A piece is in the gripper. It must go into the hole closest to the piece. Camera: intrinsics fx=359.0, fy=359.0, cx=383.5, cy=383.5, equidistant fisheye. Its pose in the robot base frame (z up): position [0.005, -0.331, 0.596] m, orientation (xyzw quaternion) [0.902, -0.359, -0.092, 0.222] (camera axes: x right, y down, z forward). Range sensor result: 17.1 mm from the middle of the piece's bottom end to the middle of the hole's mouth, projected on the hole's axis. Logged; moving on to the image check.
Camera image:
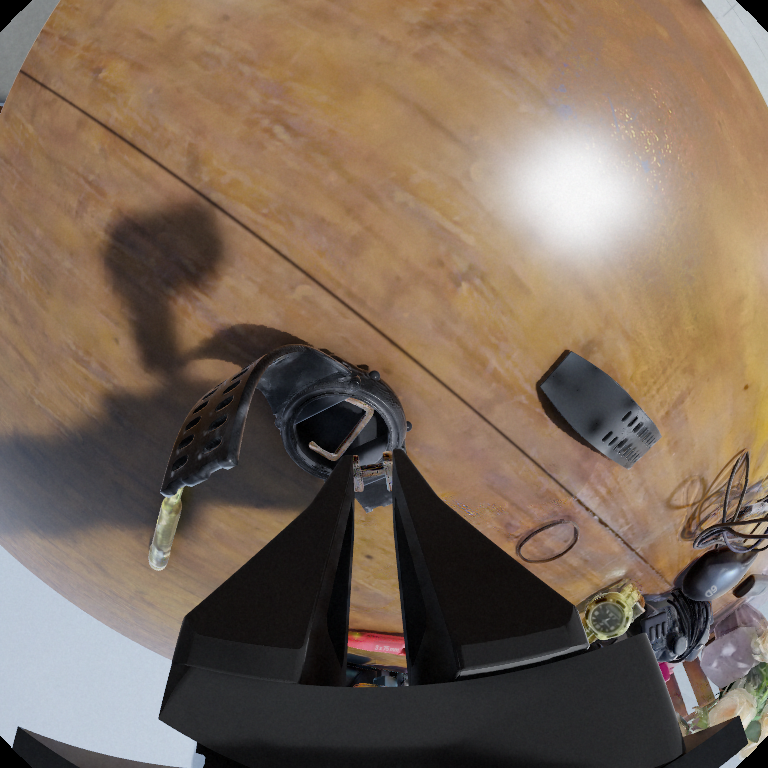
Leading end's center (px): (373, 470)
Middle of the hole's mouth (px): (340, 438)
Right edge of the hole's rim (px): (389, 444)
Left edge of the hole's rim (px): (291, 432)
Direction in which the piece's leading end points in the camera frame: [-0.03, -0.35, 0.94]
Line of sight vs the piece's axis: 34.3°
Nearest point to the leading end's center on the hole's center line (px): (334, 469)
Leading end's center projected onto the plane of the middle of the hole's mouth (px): (374, 439)
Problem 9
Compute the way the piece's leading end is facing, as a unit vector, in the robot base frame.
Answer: [-0.11, -0.07, -0.99]
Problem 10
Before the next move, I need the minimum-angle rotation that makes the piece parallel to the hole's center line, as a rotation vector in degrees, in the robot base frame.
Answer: [4, -6, 0]
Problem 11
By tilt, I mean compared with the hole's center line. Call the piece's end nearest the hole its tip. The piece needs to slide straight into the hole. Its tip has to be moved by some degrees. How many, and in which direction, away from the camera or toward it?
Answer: 7.5 degrees, toward the camera.
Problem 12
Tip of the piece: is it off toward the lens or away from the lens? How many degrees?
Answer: Away from the lens, 7.5°
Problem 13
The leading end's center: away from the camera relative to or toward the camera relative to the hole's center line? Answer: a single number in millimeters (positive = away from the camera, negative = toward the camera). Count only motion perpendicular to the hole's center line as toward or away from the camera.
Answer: -1.7
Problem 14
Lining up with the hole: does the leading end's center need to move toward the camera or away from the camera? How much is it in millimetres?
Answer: 1.7 mm away
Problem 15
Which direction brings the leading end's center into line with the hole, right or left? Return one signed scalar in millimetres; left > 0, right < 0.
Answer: +12.4
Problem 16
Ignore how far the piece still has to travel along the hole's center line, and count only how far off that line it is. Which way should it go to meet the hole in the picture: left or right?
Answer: Left
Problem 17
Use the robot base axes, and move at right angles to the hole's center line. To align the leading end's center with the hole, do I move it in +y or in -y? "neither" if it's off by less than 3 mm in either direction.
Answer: +y
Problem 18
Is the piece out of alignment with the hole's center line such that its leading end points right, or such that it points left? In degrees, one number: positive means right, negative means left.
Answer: -0.9
